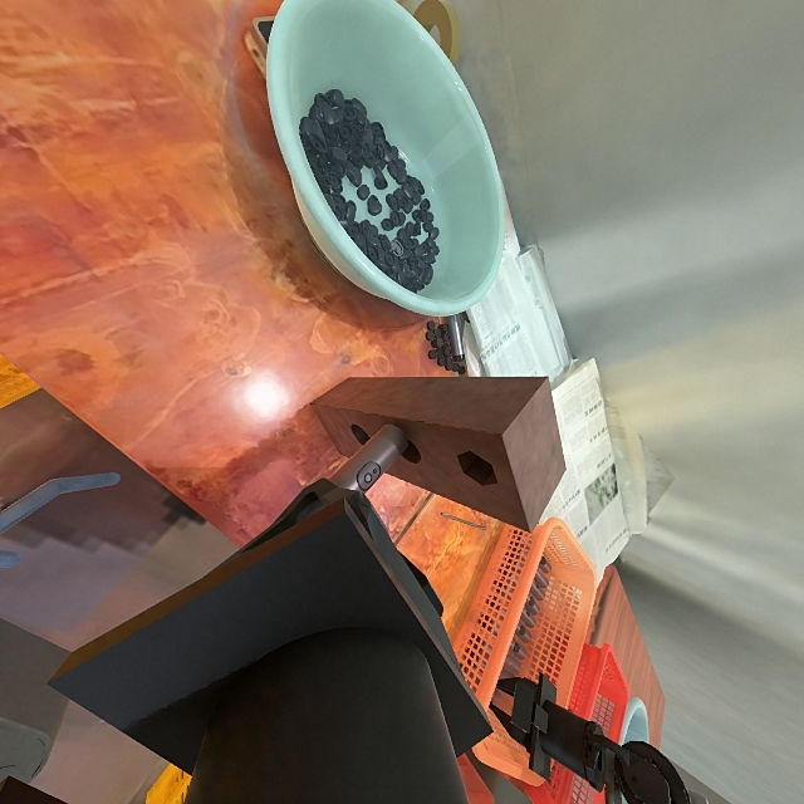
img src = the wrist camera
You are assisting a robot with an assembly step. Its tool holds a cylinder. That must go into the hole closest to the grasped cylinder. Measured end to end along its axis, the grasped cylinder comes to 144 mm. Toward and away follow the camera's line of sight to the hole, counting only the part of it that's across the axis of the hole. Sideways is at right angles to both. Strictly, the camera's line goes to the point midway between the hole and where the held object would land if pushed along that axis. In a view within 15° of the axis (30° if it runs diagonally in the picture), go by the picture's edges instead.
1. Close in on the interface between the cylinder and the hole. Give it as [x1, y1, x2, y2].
[320, 390, 450, 520]
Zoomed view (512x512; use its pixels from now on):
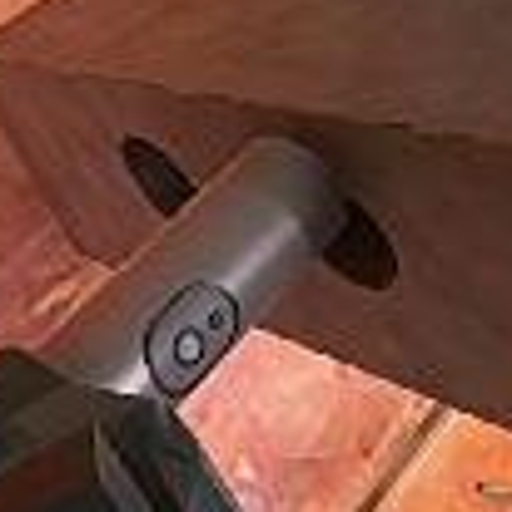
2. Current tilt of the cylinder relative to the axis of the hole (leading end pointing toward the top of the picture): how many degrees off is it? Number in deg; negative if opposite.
3
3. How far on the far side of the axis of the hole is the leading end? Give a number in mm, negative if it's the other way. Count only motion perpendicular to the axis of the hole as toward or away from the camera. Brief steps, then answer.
Leading end at [297, 186], hole at [340, 233]
Gap along the axis ≈ 4.8 mm
Pushed straight in, it lands at [314, 170]
Its miss has a component of 23.8 px to the near side
Scale that way ≈ 2.4 px/mm
Offset = 23.8 / 2.4 = 9.9 mm
So: -9.9
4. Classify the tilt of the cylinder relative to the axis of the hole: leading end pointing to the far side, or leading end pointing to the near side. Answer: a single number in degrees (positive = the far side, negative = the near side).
6
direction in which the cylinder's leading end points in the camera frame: [0.58, -0.53, 0.62]
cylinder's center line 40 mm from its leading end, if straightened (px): [132, 332]
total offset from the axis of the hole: 15.5 mm
